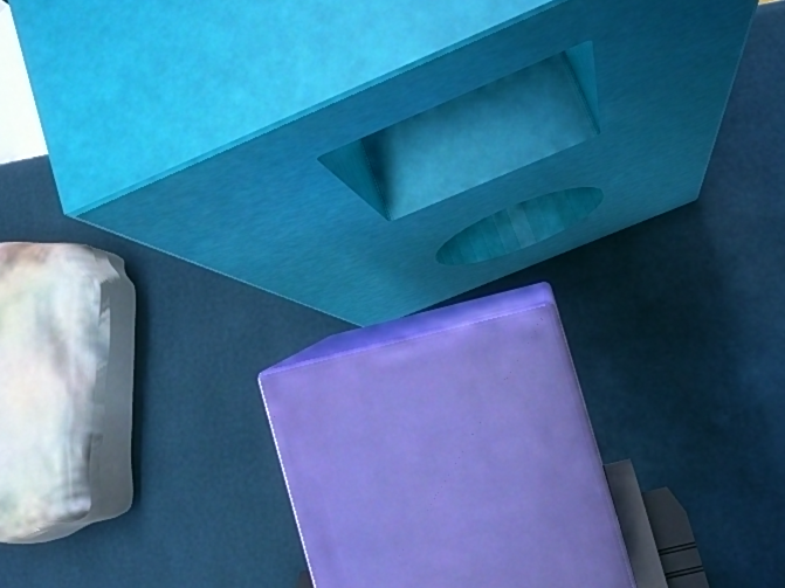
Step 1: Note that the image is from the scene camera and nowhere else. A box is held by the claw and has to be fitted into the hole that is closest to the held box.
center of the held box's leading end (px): (419, 319)
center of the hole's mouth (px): (474, 144)
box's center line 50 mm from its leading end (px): (489, 572)
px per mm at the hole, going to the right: 5.0
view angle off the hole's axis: 70°
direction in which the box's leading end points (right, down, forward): [-0.26, -0.96, -0.01]
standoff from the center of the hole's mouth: 29.9 mm
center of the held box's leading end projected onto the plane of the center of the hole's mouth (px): (369, 179)
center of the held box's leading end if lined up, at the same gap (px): (528, 281)
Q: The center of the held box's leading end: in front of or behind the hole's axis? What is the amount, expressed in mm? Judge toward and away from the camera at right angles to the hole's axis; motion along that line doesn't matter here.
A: in front, 2.9 mm
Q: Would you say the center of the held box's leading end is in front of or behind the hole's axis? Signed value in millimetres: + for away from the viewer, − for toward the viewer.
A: -2.9
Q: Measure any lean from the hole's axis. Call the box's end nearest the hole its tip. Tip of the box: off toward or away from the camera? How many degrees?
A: Toward, 14°
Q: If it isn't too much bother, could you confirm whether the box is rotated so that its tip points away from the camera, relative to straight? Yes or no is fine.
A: No
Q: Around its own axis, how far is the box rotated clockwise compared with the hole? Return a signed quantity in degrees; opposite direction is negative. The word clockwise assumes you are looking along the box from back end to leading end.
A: 1
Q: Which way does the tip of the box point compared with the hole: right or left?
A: Right
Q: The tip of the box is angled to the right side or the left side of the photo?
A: It is angled to the right side.
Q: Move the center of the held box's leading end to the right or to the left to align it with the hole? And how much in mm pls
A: right, 22.0 mm
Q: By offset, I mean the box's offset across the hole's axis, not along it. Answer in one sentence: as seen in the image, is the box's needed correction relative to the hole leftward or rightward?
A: Its needed correction is rightward.
